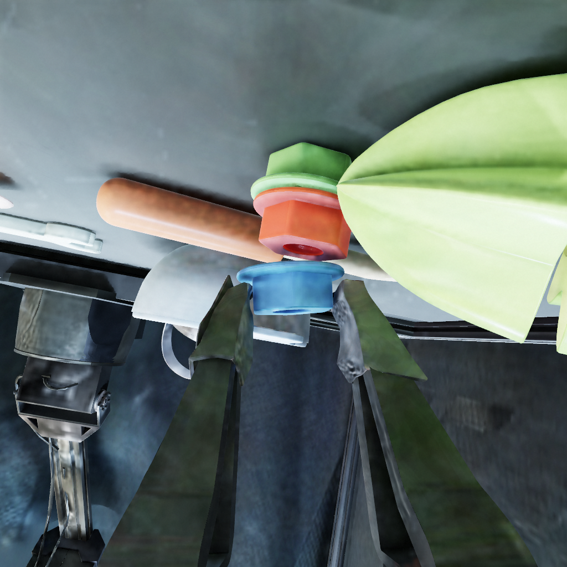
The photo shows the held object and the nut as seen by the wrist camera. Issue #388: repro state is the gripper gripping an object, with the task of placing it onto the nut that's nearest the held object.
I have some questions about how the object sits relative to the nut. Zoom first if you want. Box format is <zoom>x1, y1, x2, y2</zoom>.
<zoom>180, 150, 380, 350</zoom>
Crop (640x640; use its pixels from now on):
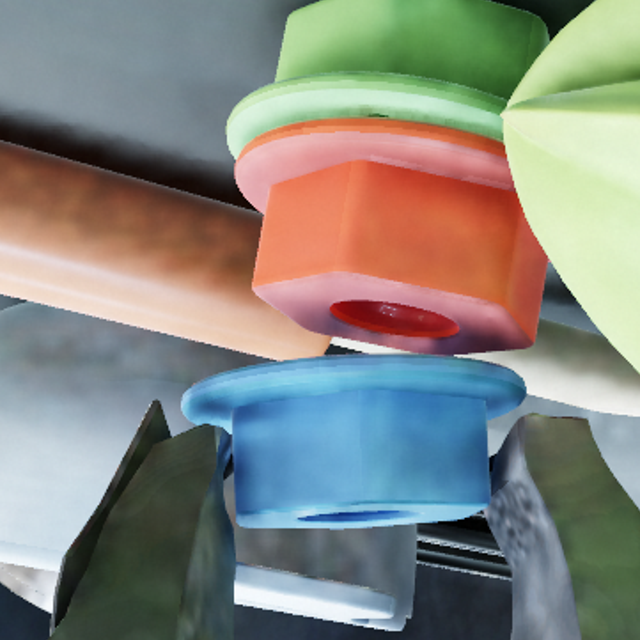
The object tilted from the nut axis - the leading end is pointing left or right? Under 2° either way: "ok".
Left
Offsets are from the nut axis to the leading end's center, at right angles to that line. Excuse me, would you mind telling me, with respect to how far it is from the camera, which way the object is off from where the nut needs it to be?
Too far from the camera
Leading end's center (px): (352, 388)
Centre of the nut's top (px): (394, 321)
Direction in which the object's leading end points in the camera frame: [-0.04, -0.99, 0.16]
